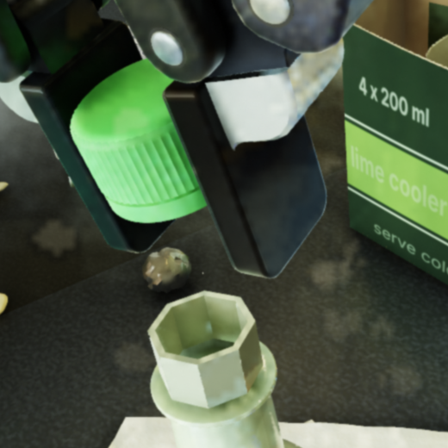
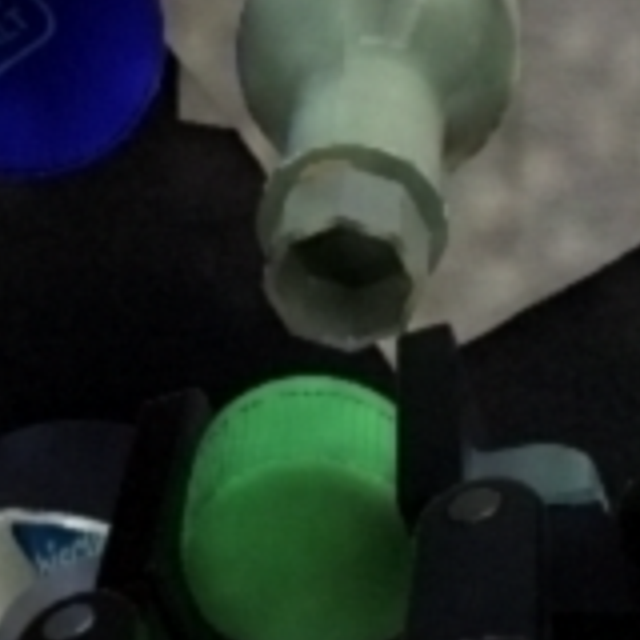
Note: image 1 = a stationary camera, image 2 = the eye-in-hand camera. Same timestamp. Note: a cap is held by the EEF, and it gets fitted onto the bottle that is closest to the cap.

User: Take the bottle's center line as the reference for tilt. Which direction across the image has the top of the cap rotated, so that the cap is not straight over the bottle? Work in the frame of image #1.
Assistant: Left

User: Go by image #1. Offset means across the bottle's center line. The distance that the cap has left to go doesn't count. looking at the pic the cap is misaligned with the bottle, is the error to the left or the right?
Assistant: to the right

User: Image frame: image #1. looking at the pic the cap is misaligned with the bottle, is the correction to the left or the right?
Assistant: to the left

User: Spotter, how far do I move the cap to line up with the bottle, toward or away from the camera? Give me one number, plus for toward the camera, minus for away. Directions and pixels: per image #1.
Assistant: +1.1 mm
